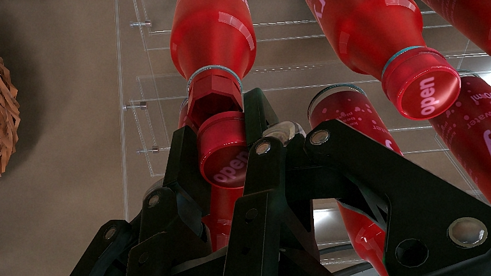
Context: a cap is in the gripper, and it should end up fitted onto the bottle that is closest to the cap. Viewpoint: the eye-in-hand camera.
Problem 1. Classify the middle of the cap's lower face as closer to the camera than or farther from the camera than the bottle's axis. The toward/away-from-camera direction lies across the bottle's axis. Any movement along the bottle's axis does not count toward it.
farther
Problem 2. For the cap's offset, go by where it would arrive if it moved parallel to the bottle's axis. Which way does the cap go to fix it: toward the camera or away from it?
Toward the camera, 6.9 mm.
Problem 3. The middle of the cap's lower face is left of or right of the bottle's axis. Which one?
right
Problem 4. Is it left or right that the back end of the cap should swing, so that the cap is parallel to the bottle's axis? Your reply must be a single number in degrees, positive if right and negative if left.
-2
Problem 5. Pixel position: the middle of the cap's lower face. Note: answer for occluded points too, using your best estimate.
(231, 137)
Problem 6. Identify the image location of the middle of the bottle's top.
(215, 113)
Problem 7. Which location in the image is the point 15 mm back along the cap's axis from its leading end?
(233, 163)
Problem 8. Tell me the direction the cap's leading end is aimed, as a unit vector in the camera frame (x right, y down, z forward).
[-0.10, -0.68, 0.73]
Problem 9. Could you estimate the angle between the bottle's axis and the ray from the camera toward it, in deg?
35°
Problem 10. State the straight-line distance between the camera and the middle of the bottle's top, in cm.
16.4 cm
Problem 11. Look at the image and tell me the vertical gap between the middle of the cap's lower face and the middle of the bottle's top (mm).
9.0 mm
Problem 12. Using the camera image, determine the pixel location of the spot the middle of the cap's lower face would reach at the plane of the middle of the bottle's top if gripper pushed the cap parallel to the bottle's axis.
(230, 125)
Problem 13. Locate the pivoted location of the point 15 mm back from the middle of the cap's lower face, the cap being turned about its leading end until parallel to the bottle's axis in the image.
(232, 161)
